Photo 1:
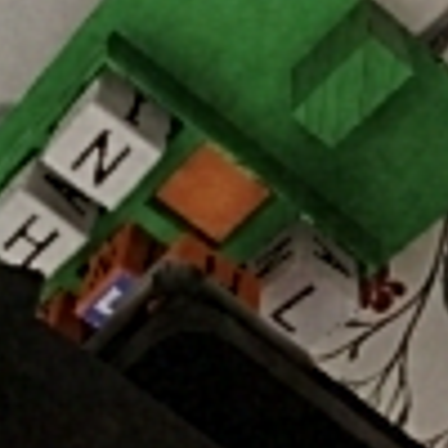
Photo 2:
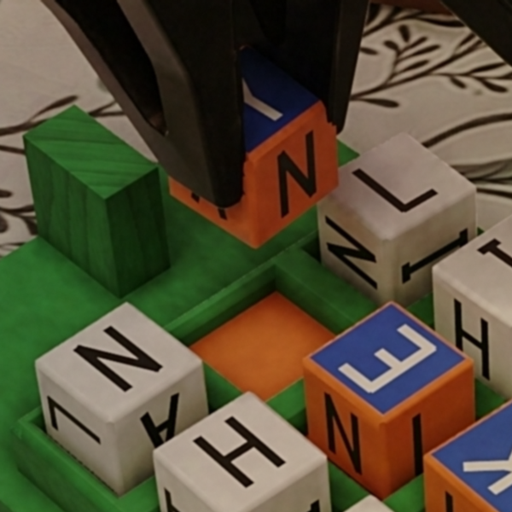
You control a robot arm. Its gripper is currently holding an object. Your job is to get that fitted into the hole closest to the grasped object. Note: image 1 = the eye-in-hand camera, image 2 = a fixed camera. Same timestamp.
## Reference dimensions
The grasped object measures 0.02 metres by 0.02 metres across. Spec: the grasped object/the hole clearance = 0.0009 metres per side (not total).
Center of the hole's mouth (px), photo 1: (211, 201)
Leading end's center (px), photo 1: (198, 283)
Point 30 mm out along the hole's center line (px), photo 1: (199, 277)
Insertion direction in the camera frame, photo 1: [0.12, -0.47, 0.88]
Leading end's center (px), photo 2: (254, 191)
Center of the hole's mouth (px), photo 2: (267, 332)
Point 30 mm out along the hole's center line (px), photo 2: (254, 199)
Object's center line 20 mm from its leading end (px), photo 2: (247, 98)
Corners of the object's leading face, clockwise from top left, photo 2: (166, 196), (253, 131), (343, 187), (255, 254)
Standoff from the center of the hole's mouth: 32 mm
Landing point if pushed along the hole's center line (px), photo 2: (268, 332)
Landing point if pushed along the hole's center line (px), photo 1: (211, 202)

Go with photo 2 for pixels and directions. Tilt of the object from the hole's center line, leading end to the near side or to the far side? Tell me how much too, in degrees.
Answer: Far side, 2°

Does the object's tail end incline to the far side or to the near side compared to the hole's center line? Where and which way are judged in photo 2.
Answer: Near side

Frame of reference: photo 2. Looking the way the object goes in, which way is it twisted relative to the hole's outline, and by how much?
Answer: Counterclockwise, 5°

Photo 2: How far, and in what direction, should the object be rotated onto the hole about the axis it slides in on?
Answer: 5 degrees clockwise

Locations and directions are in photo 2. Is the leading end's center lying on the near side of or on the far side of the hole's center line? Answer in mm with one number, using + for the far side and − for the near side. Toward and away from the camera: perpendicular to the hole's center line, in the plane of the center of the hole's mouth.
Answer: 0

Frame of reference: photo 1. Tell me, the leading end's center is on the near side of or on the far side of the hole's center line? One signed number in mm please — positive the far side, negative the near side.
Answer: 0
